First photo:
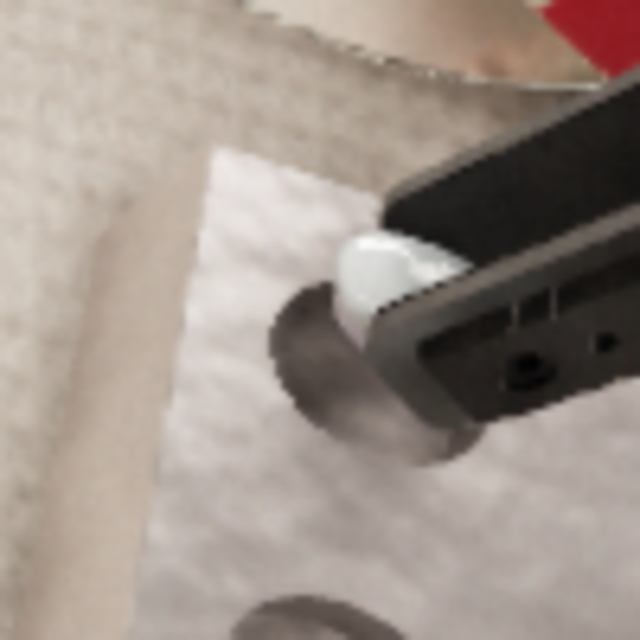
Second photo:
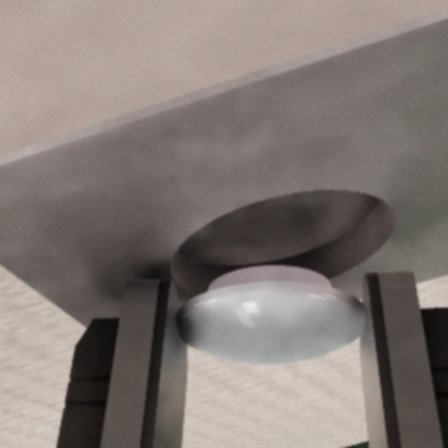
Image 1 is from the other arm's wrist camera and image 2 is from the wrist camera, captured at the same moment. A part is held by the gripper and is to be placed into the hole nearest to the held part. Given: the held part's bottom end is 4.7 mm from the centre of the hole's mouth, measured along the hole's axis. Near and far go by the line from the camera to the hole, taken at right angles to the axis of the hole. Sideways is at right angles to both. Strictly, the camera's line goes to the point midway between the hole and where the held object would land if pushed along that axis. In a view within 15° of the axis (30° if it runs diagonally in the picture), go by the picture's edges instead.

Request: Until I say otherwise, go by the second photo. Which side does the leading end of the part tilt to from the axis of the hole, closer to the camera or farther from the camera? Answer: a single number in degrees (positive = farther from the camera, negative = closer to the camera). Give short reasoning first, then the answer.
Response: Leading end at (269, 291)
10 mm back along its center line: (271, 352)
If it were straight, that would be at (283, 350)
The difference has a component of 0.6 px closer to the camera
At about 2.01 px/mm, that's 0.6 / 2.01 = 0.3 mm
Its tail end leans asin(0.3 / 10) = 2° that way, so its leading end points farther from the camera
Final answer: 2
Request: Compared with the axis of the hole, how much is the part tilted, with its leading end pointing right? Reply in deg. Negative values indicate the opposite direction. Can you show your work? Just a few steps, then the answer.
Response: Leading end at (269, 291)
10 mm back along its center line: (271, 352)
If it were straight, that would be at (283, 350)
The difference has a component of 12.3 px left
At about 6.62 px/mm, that's 12.3 / 6.62 = 1.9 mm
Its tail end leans asin(1.9 / 10) = 11° that way, so its leading end points right
Final answer: 11
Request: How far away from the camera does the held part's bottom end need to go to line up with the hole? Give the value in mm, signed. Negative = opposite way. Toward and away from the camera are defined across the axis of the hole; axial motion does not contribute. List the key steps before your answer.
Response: The second photo: leading end at (269, 291), hole at (283, 250)
The first photo: leading end at (392, 329), hole at (380, 370)
Let g be the gap along the axis, d the offset away from the second photo's camera, and s the offset to the right in the second photo
s ≈ -3.5 mm
In the second photo it looks 5.6 mm out along the axis: 0.91 g + 0.41 d + 0.01 s = 5.6
In the first photo it looks -4.6 mm across the axis (down is positive): -0.85 d + 0.52 s = -4.6
Solving: g = 4.7 mm, d = 3.3 mm
Final answer: -3.3
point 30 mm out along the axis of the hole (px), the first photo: (579, 254)
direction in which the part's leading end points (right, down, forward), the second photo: [-0.01, -0.93, 0.36]
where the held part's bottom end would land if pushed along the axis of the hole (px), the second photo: (263, 264)
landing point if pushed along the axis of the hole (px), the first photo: (364, 346)
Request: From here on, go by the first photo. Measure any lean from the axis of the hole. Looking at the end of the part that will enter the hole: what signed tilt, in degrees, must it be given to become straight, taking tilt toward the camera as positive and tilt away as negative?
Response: -10°
